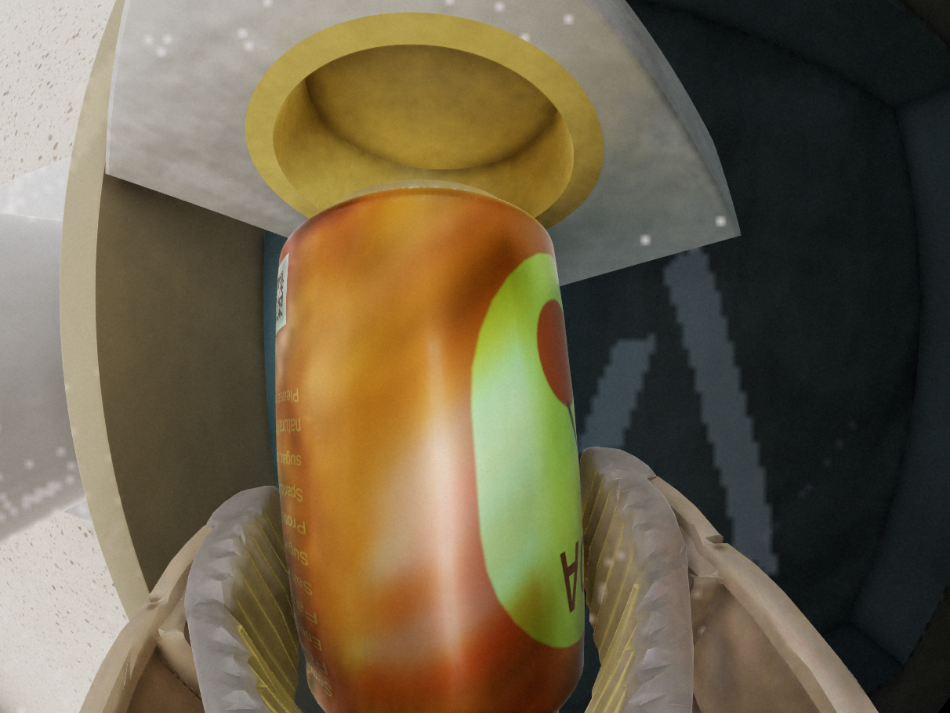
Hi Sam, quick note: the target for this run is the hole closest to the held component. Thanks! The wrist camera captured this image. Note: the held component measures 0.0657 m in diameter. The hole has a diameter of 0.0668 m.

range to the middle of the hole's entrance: 9.6 cm
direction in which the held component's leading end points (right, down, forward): [-0.07, -0.97, 0.21]
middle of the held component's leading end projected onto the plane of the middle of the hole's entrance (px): (418, 209)

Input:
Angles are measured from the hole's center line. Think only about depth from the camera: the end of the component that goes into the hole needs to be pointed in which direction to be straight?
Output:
Away from the camera
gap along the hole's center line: 6.8 mm
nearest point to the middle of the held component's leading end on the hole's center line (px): (417, 192)

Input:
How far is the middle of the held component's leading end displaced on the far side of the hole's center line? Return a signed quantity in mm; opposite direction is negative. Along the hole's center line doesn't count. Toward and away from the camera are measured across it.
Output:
+17.3

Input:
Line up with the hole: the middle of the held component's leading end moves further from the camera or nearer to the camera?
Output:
nearer
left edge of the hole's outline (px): (276, 157)
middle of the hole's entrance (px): (420, 167)

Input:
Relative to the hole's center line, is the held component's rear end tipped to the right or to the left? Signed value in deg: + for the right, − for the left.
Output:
+8

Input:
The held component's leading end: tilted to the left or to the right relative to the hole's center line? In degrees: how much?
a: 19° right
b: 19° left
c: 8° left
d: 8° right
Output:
c
